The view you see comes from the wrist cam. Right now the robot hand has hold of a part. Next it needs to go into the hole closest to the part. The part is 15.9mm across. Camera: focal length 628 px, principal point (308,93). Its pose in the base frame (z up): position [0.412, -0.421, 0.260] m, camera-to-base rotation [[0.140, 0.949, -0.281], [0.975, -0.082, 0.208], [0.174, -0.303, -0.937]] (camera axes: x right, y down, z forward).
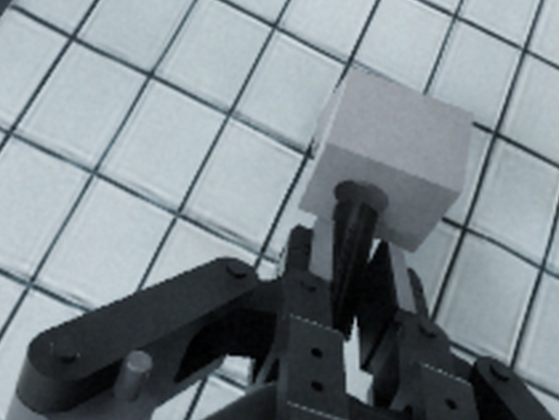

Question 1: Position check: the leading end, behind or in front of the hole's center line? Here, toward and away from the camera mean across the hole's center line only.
behind

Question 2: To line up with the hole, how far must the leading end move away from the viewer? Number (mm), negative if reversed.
-6.3

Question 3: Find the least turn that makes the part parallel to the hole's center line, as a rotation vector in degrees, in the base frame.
[-2, -5, -2]

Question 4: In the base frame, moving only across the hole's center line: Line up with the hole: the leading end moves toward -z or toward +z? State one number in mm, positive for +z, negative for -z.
5.8

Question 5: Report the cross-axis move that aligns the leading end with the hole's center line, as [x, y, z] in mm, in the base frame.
[-2.6, 0.2, 5.8]

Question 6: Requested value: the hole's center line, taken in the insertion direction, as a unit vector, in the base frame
[-0.80, 0.46, -0.38]

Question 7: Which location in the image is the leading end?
(356,212)

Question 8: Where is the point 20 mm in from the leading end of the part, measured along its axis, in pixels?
(342,266)

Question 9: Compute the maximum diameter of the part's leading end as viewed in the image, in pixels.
47 px

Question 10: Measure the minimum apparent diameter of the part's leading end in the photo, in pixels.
22 px

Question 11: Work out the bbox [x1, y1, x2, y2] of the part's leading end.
[333, 199, 379, 224]

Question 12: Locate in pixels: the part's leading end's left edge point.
(333,205)

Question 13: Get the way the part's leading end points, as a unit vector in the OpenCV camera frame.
[0.27, -0.76, 0.60]

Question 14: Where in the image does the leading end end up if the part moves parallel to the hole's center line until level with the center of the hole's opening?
(357,207)

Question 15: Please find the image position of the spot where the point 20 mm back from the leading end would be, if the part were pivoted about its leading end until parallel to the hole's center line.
(342,263)
